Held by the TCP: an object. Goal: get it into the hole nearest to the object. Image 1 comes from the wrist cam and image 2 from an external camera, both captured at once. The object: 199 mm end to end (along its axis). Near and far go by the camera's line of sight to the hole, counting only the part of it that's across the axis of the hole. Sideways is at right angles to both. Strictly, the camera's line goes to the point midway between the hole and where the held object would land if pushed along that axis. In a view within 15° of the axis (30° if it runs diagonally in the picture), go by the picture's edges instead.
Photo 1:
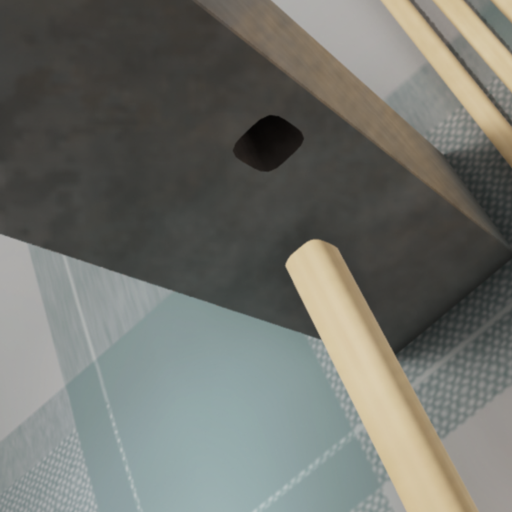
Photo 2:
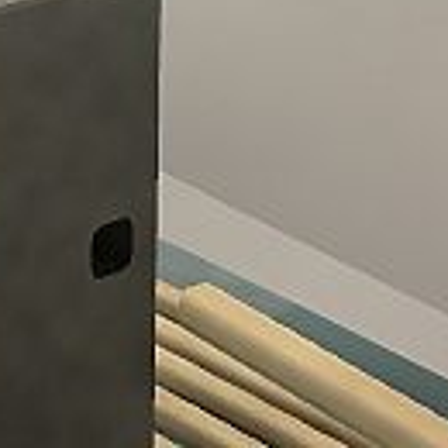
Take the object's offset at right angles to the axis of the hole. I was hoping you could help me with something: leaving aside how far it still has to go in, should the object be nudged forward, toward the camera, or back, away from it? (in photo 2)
back
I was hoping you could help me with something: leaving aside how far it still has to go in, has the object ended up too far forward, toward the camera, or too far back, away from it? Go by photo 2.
forward
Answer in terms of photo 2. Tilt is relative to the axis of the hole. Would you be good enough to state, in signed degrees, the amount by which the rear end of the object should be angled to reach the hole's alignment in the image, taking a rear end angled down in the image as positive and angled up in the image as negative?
-3.7°
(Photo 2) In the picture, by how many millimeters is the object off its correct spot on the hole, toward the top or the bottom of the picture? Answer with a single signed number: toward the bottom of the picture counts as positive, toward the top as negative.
+2 mm
